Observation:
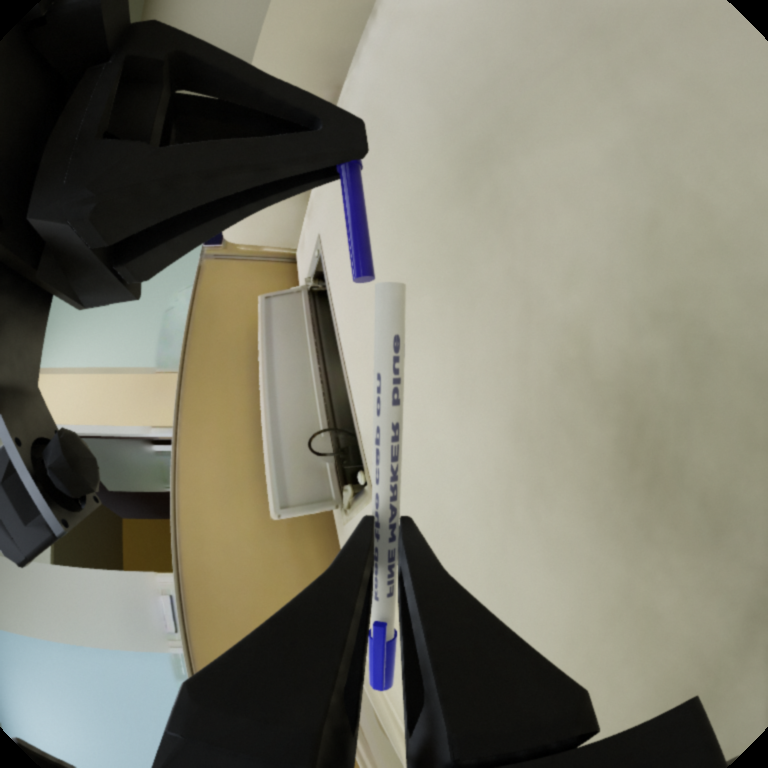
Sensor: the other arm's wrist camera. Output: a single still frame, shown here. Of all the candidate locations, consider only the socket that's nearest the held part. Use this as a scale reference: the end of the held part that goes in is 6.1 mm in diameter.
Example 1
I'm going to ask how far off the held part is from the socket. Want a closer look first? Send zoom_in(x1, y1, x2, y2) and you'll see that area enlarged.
zoom_in(300, 140, 460, 300)
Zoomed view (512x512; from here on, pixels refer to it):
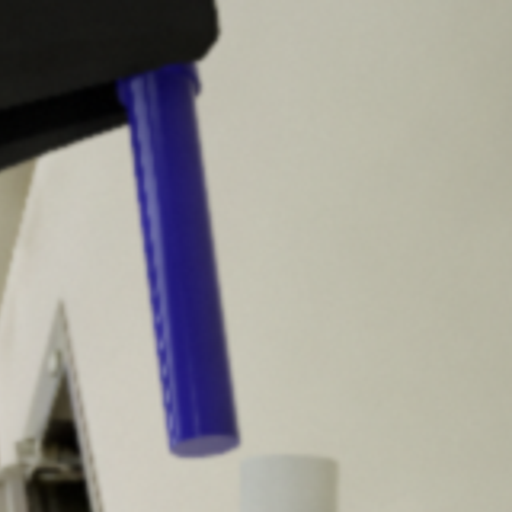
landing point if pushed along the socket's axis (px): (205, 461)
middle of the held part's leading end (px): (205, 447)
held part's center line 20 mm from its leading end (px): (178, 237)
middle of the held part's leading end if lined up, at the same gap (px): (290, 448)
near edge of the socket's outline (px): (291, 456)
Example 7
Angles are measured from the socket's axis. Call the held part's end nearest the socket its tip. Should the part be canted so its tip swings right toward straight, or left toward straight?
Left
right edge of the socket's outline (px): (331, 463)
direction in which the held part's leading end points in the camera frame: [0.13, 0.99, 0.00]
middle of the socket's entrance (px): (289, 462)
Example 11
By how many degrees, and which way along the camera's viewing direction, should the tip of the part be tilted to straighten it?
7° away from the camera
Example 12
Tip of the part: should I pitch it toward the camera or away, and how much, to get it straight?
Away, 7°
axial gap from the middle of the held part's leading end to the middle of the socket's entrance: 1.2 mm
